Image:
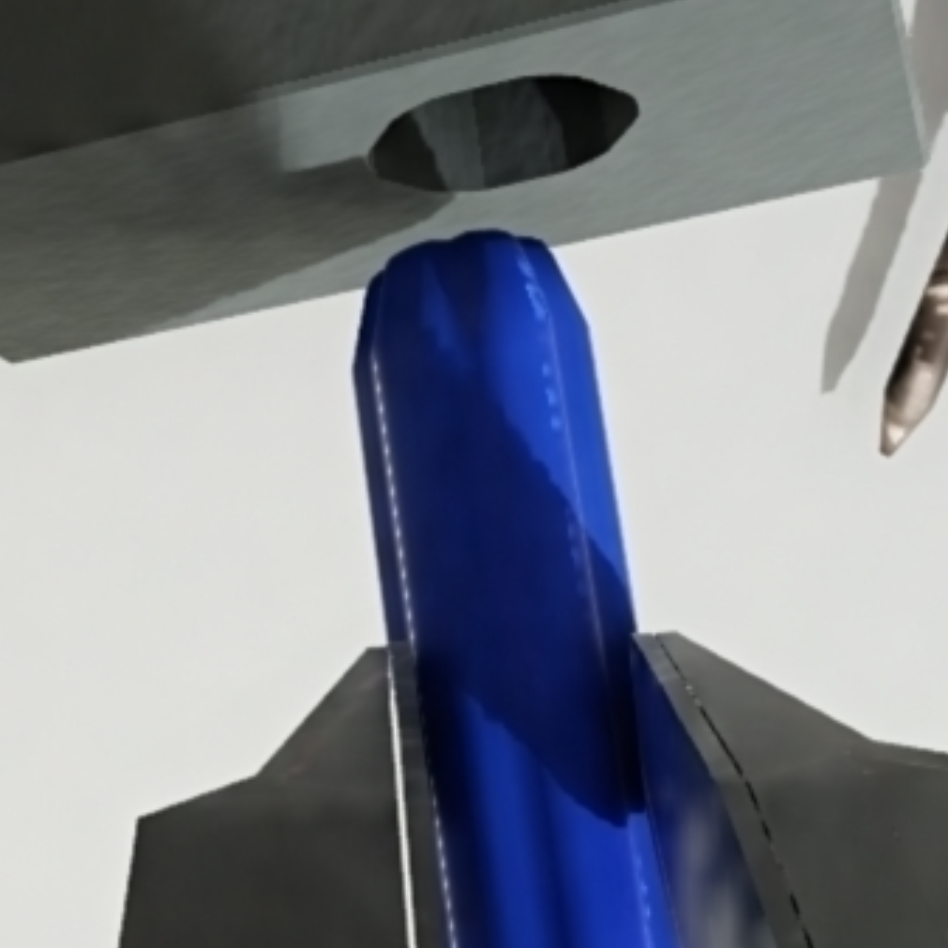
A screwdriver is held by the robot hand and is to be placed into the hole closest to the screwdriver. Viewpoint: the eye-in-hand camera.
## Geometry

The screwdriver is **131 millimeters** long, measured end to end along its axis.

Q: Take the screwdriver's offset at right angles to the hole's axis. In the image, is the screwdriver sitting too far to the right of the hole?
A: No

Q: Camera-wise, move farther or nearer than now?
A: Nearer

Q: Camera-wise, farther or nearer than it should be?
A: Farther

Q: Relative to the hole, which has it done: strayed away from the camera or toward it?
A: away
